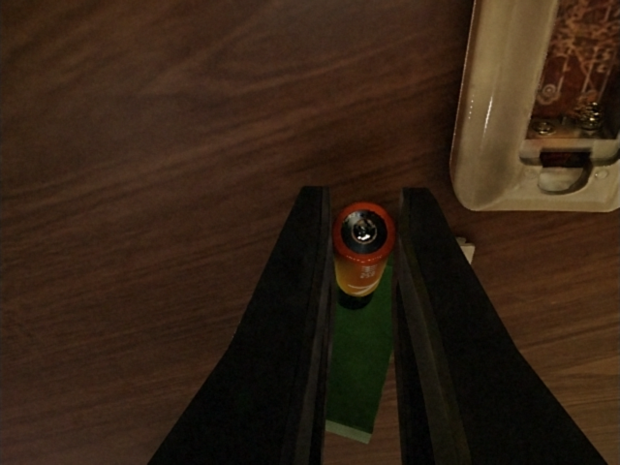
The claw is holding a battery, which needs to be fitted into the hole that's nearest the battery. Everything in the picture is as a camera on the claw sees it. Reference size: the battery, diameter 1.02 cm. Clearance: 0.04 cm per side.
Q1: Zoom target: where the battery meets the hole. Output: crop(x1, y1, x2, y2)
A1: crop(240, 160, 460, 380)
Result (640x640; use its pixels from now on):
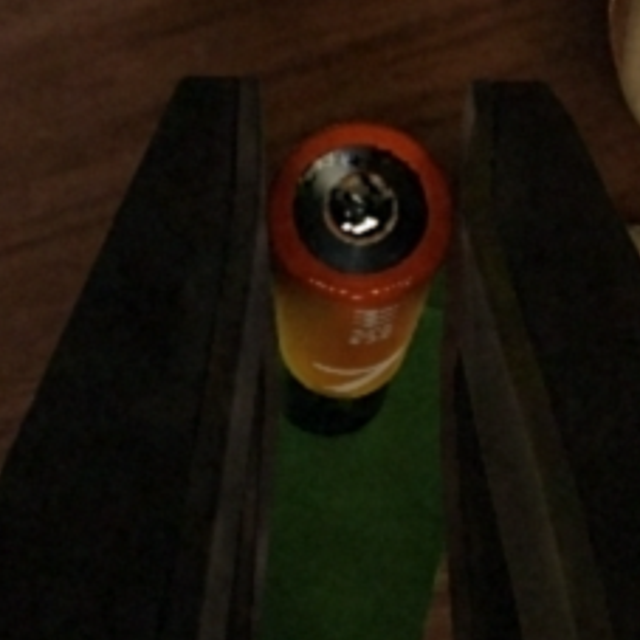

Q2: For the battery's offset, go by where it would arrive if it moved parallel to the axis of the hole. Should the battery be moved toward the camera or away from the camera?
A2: away from the camera
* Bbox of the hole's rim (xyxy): [269, 322, 389, 436]
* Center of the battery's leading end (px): x=342, y=335
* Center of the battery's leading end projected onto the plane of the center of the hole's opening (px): x=339, y=408
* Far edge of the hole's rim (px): x=330, y=322
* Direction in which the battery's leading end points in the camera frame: [0.06, 0.24, 0.97]
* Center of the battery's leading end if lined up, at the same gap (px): x=330, y=302
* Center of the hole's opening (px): x=329, y=378
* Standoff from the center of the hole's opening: 18 mm
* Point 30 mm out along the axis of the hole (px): x=332, y=243

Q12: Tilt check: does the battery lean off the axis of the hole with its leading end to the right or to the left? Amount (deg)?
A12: Left, 0.8°

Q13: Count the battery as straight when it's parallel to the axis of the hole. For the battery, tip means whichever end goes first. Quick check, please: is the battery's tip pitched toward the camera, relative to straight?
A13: No

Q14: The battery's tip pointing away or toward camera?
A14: away
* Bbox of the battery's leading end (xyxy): [278, 273, 406, 399]
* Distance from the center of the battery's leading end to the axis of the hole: 3 mm
